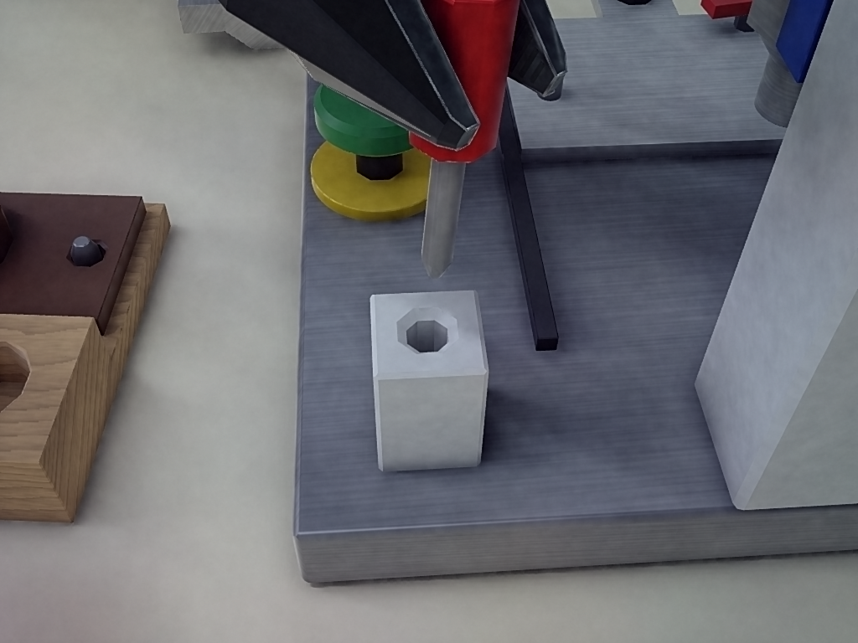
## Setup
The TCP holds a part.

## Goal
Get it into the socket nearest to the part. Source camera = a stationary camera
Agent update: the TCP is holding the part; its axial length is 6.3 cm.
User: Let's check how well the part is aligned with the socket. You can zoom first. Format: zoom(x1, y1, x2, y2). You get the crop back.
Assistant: zoom(310, 160, 560, 410)
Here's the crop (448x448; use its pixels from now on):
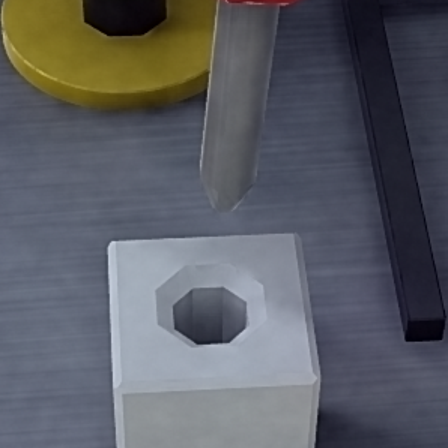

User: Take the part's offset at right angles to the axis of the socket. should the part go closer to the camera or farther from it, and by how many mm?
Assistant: closer to the camera, 0.8 mm

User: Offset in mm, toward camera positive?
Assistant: -0.8 mm

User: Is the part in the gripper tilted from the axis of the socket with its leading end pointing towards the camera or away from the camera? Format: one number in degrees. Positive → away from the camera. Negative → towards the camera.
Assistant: -2

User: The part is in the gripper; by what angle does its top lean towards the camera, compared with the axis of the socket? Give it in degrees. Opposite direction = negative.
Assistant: -2

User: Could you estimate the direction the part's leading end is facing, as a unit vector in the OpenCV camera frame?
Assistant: [-0.08, 0.69, 0.72]

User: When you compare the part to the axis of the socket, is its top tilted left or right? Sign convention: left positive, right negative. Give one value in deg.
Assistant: -4

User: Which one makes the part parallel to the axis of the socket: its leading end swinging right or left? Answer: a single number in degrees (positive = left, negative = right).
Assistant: -4

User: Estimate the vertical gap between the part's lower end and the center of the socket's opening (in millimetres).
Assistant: 16.1 mm

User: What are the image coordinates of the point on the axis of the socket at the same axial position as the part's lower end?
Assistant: (212, 211)

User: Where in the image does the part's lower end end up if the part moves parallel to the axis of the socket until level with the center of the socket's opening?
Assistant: (222, 299)

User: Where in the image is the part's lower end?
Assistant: (223, 206)

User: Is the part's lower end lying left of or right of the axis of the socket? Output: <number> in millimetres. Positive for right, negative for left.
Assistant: +1.3

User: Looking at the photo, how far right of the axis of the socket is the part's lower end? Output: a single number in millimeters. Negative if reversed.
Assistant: +1.3
